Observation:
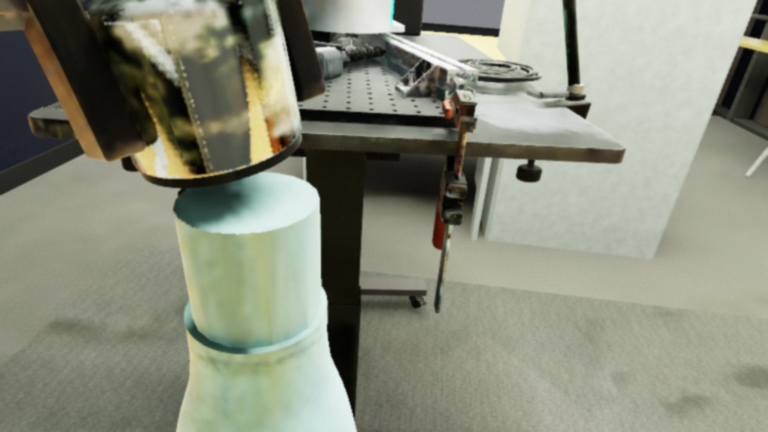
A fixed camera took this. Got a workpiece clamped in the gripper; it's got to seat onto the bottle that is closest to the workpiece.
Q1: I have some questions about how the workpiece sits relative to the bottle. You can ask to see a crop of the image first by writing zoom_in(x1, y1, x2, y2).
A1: zoom_in(10, 0, 410, 400)
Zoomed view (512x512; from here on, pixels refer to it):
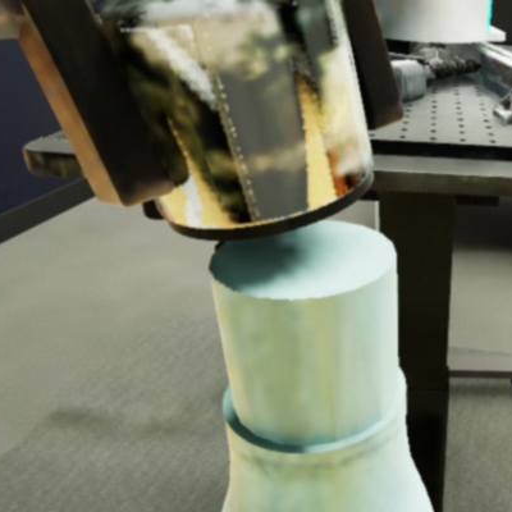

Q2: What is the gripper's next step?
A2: Swing the workpiece's back end 11.1 degrees to the right, pivoting on its leading end. Move the workpiece 4.5 mm to the right and 7.8 mm toward the viewer. Then guide it straight on.
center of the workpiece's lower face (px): (274, 192)
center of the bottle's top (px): (305, 253)
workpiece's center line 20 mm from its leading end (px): (237, 80)
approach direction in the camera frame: [-0.07, 0.88, 0.47]
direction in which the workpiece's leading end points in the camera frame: [0.11, 0.84, 0.54]
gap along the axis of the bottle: 8.8 mm
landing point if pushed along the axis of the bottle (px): (278, 237)
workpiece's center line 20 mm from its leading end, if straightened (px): (262, 77)
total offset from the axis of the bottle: 9.0 mm
